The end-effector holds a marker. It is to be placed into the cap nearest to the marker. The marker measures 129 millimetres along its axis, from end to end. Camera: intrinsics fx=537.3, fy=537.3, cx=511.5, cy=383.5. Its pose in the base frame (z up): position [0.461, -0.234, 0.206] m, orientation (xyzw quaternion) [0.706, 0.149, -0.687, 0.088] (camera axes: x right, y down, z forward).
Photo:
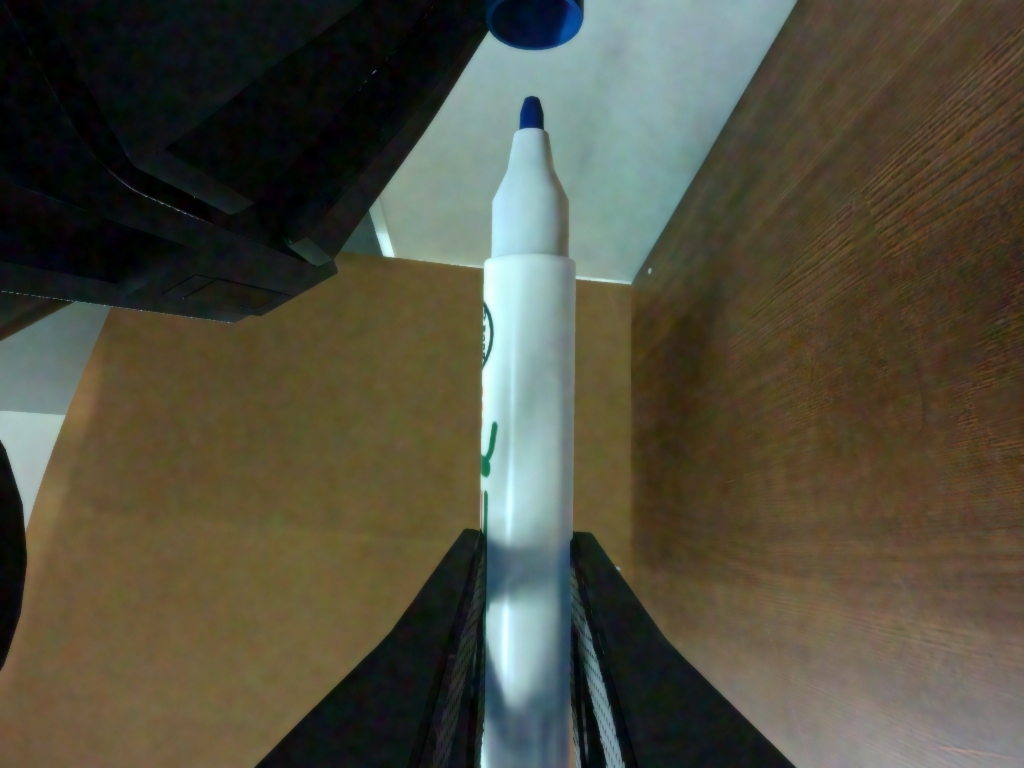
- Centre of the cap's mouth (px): [534, 22]
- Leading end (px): [531, 95]
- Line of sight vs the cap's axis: 58°
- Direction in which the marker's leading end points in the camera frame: [0.01, -1.00, -0.04]
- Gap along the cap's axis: 9 mm
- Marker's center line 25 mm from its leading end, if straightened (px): [528, 247]
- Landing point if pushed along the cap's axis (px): [533, 40]
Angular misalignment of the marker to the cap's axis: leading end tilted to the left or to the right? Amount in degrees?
0°
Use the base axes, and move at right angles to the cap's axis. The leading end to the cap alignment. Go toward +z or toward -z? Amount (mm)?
0 mm
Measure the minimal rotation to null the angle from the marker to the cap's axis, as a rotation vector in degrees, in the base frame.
[0, 0, 0]
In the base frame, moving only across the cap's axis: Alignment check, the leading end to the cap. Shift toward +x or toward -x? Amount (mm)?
+x, 4 mm
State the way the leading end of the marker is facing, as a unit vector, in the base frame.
[-0.29, 0.95, 0.07]
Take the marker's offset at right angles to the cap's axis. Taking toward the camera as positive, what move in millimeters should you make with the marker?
5 mm
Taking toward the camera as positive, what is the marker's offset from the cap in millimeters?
-5 mm
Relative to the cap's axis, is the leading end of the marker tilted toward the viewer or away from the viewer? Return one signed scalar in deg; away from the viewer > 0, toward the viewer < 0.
0
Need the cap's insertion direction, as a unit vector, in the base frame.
[-0.30, 0.95, 0.06]
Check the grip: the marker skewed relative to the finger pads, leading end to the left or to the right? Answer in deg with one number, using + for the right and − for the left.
0
